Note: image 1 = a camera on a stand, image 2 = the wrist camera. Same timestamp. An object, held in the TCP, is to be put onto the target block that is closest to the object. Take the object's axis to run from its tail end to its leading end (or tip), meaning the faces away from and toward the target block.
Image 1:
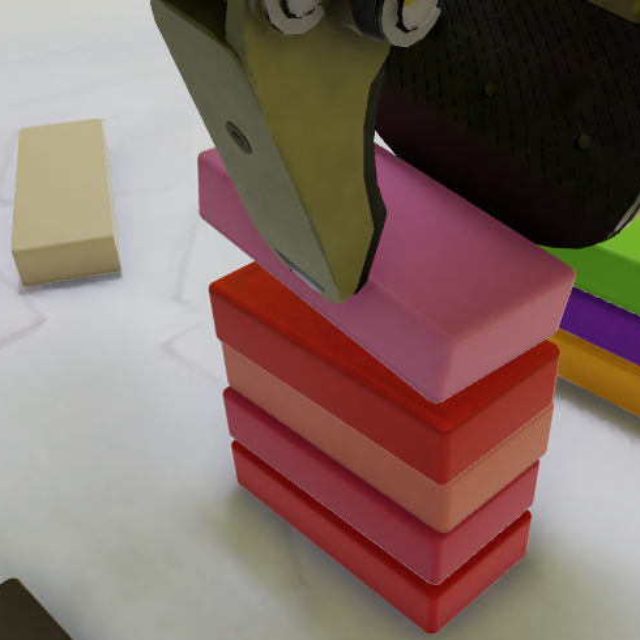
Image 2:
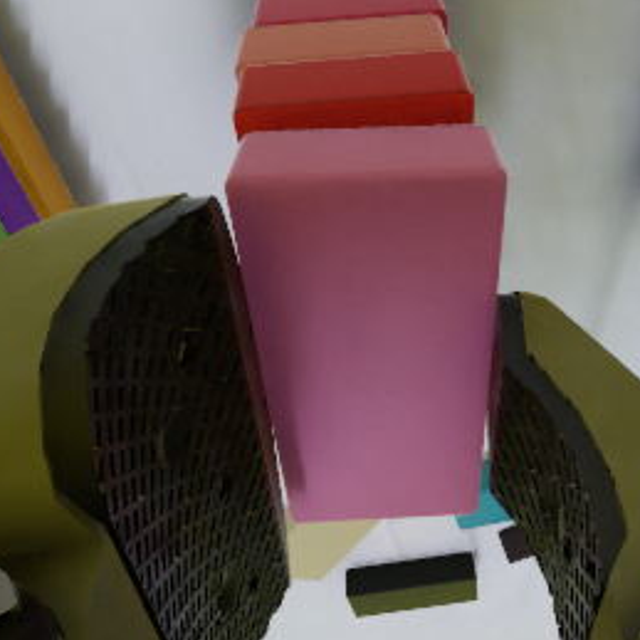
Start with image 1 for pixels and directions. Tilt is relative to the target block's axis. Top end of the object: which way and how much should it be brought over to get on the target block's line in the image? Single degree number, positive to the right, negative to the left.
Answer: -7.7°
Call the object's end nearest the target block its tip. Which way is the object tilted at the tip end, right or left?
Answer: Left
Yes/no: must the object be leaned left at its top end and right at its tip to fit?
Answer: yes
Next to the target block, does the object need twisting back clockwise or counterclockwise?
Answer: counterclockwise
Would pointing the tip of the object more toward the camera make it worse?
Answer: No
